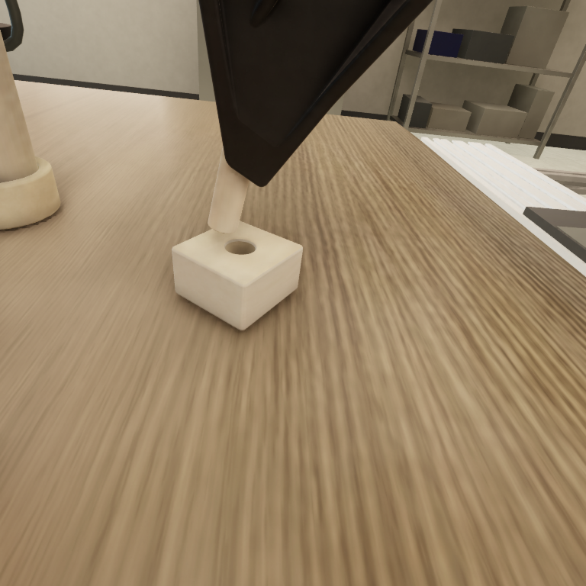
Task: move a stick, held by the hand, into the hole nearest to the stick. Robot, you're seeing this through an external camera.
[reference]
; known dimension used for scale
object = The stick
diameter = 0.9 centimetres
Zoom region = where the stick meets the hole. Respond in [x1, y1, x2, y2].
[130, 130, 280, 280]
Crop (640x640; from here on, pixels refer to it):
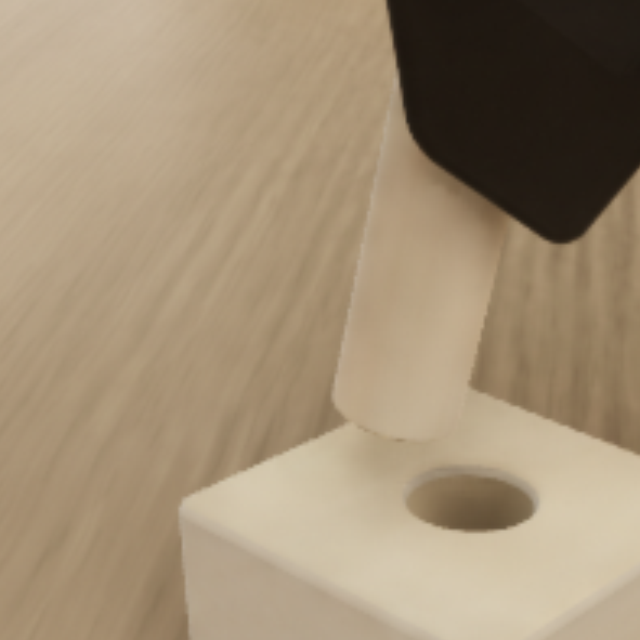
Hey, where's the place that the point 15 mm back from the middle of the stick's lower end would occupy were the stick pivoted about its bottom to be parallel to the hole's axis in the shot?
(395, 206)
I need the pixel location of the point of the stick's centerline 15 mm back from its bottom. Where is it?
(439, 212)
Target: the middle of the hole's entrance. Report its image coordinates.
(471, 494)
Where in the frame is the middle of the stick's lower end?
(395, 413)
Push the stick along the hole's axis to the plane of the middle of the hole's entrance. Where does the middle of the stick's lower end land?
(394, 475)
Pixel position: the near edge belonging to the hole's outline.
(471, 527)
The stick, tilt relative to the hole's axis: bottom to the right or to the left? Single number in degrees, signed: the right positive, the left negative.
-11.0
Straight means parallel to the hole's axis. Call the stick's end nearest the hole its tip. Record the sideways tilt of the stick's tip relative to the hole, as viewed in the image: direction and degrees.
Left, 11.0°
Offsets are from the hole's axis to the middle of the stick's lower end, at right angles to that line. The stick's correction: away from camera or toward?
Toward the camera.
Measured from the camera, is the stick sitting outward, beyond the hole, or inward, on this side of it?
Outward
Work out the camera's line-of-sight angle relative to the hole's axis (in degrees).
61.0 deg
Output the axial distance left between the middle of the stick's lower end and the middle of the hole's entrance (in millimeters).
5 mm
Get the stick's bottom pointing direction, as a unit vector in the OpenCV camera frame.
[-0.29, 0.80, 0.53]
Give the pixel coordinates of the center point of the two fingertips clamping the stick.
(482, 166)
